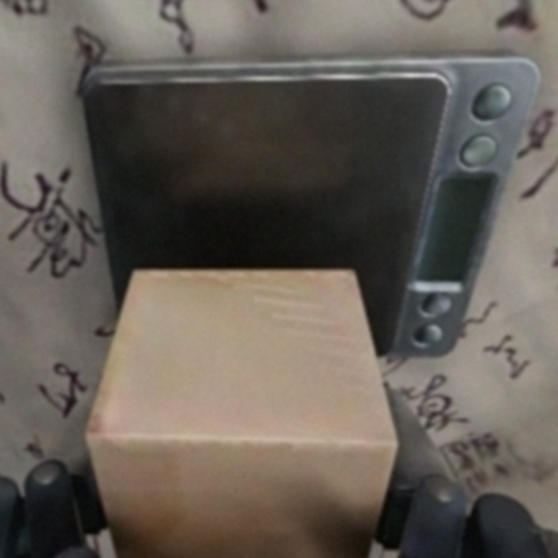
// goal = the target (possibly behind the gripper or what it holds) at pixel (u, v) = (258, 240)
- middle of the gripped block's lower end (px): (241, 351)
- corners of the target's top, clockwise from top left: (78, 80), (458, 71), (391, 360), (124, 353)
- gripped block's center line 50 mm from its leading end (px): (238, 492)
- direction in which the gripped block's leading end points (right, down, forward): [0.08, -0.62, 0.78]
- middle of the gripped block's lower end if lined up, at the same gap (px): (257, 299)
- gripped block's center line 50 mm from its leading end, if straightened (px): (236, 493)
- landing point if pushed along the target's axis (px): (243, 290)
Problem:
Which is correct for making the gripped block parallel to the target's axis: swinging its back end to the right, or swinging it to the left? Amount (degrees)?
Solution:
0 deg
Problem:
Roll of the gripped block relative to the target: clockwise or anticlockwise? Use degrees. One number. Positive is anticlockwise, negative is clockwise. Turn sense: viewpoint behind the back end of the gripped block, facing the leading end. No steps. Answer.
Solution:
0
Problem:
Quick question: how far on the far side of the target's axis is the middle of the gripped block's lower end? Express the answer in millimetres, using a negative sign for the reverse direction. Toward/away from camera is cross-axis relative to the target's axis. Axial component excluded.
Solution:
19.5
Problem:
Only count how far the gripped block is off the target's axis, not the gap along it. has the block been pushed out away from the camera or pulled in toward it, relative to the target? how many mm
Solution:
pushed out away from the camera, 19.5 mm
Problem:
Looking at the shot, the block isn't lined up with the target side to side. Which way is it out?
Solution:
Left
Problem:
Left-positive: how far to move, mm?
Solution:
-4.4 mm
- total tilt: 1 deg
